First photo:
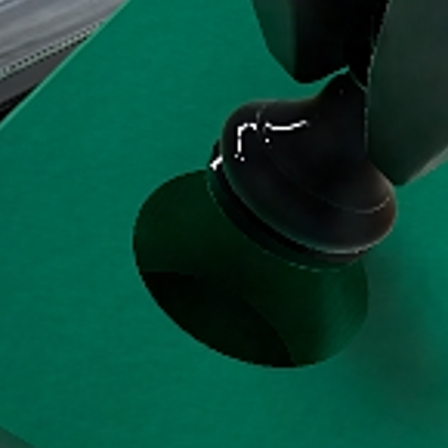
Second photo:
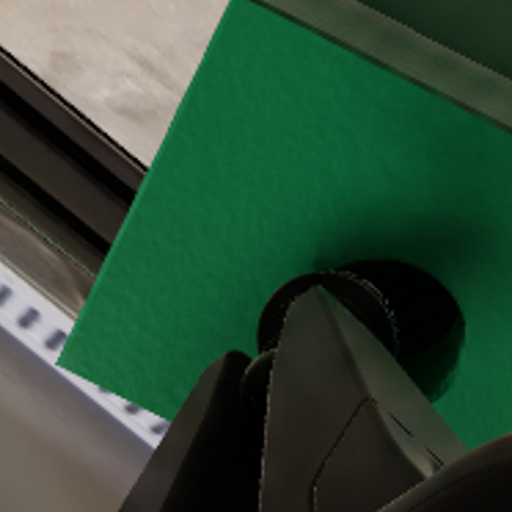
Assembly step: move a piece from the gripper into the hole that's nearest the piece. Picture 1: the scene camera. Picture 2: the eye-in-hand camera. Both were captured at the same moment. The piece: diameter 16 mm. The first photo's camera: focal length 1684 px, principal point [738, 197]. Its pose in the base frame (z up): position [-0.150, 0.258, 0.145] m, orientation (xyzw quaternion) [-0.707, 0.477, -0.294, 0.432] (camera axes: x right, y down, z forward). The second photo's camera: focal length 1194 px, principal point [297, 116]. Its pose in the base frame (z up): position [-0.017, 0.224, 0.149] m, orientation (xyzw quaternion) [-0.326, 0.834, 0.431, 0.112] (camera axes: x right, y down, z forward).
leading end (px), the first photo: [283, 209]
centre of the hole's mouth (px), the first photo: [255, 265]
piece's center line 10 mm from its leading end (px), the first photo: [349, 124]
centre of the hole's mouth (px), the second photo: [380, 339]
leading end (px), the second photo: [335, 332]
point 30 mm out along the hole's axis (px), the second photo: [366, 486]
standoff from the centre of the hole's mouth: 1.9 mm
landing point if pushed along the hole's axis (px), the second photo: [336, 324]
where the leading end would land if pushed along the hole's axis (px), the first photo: [273, 223]

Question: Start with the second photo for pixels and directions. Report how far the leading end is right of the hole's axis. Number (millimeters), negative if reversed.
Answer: -5.2

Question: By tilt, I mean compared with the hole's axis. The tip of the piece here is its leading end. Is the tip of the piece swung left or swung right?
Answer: It's swung right.

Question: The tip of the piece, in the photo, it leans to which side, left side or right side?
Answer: right

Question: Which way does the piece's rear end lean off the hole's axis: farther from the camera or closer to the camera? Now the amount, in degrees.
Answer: 8° closer

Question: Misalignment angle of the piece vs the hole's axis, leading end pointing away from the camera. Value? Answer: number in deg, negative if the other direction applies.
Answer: 8

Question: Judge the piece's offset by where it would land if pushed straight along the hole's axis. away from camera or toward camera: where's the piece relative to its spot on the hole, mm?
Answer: toward camera, 1.1 mm

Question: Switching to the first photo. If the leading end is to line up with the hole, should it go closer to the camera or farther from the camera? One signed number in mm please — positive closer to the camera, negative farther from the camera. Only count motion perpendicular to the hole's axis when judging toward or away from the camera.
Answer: 5.2
